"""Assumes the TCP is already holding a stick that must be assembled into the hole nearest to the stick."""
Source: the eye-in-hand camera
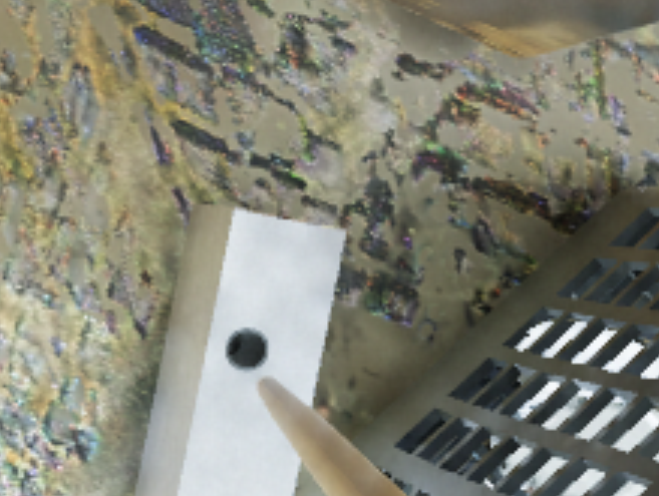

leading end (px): (266, 386)
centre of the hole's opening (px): (247, 349)
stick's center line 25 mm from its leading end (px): (291, 415)
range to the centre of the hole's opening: 33.9 cm

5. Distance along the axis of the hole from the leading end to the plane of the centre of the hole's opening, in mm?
Unclear when looking along the axis: roughly 23 to 58 mm. A look from the side would settle it.
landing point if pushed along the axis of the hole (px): (230, 369)
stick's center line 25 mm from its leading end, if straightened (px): (304, 403)

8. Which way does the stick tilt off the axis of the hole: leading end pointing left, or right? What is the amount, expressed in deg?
4.3° right

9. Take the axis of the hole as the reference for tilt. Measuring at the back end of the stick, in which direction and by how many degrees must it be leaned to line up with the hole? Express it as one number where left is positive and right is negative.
-4.3°

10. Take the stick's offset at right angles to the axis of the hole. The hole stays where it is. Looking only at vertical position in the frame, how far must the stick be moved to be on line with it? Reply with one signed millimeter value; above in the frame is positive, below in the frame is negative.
+3 mm

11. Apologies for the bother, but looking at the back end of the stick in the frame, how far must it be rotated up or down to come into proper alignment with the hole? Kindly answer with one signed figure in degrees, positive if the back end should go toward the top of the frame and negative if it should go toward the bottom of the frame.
+3.5°

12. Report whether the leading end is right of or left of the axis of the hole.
left
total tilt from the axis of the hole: 5.5°
